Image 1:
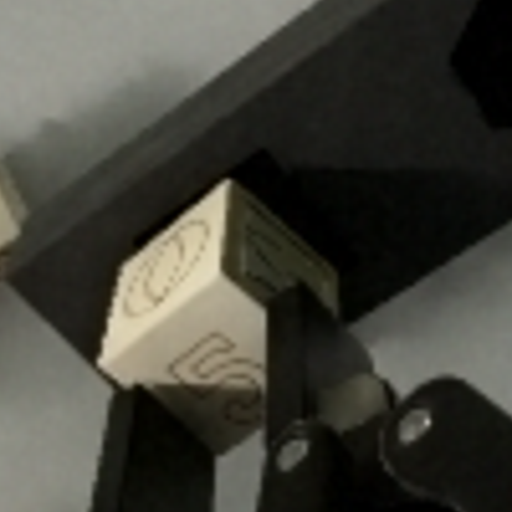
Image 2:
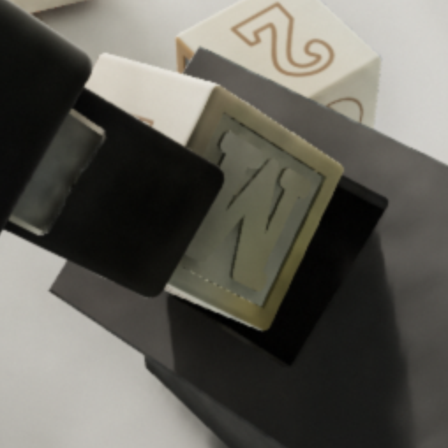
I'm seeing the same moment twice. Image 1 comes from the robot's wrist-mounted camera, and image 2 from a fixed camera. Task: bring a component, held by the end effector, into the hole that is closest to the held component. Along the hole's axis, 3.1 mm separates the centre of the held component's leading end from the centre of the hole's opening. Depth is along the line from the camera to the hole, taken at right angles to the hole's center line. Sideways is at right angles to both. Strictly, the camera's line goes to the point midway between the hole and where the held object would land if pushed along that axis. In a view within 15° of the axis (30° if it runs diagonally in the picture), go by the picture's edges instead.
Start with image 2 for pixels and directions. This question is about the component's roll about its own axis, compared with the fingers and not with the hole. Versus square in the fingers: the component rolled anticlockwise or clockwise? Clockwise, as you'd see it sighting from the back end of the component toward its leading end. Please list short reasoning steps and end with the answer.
Across its leading end, its midline runs from [210, 310] to [287, 149]
Square in the fingers, that would run from [204, 306] to [294, 151]
So it's rolled about 7° anticlockwise
Final answer: Anticlockwise
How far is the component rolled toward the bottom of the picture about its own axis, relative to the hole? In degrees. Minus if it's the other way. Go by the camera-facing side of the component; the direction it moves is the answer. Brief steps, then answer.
Across its leading end, its midline runs from [210, 310] to [287, 149]
Matched to the hole, that would run from [204, 307] to [293, 151]
So it's rolled about 6° toward the top of the picture
Final answer: -6
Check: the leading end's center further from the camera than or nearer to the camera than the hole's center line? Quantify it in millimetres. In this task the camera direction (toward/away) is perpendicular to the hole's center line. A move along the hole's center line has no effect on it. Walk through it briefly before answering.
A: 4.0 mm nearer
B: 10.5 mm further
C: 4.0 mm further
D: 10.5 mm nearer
Image 2: leading end at [249, 229], hole at [274, 247]
Image 1: leading end at [229, 268], hole at [247, 251]
Let g be the gap along the axis, d the offset away from image 2's camera, and s the offset downward in image 2
s ≈ -0.4 mm
In image 2 it looks 5.1 mm out along the axis: 0.69 g + 0.72 d = 5.1
In image 1 it looks -3.5 mm across the axis (right is positive): -0.81 d + 0.58 s = -3.5
Solving: g = 3.2 mm, d = 4.0 mm
Final answer: C
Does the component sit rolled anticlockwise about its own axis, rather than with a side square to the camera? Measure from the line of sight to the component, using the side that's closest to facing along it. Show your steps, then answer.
Across its leading end, its midline runs from [210, 310] to [287, 149]
Square to the camera, that would run from [204, 307] to [294, 151]
So it's rolled about 6° anticlockwise
Final answer: Yes
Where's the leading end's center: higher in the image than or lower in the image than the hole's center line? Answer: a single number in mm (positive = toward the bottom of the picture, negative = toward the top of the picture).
-0.4
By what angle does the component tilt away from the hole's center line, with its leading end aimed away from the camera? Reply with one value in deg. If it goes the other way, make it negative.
-5
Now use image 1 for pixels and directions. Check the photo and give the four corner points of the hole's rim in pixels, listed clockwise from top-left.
[130, 240], [263, 145], [362, 262], [232, 348]
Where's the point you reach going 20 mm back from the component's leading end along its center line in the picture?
[222, 333]
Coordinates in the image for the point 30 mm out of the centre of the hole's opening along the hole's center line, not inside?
[247, 337]
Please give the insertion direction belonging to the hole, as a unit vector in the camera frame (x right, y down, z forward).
[-0.01, -0.41, 0.91]
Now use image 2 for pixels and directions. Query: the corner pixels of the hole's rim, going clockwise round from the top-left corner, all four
[261, 133], [391, 200], [288, 370], [164, 292]
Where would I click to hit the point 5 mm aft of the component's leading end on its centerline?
[228, 217]
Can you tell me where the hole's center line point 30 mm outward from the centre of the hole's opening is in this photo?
[155, 172]
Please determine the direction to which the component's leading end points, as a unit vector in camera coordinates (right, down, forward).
[0.53, 0.31, 0.79]
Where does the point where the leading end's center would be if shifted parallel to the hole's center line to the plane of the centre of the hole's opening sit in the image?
[260, 236]
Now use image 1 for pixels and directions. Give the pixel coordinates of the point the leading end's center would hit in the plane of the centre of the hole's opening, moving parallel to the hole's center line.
[229, 260]
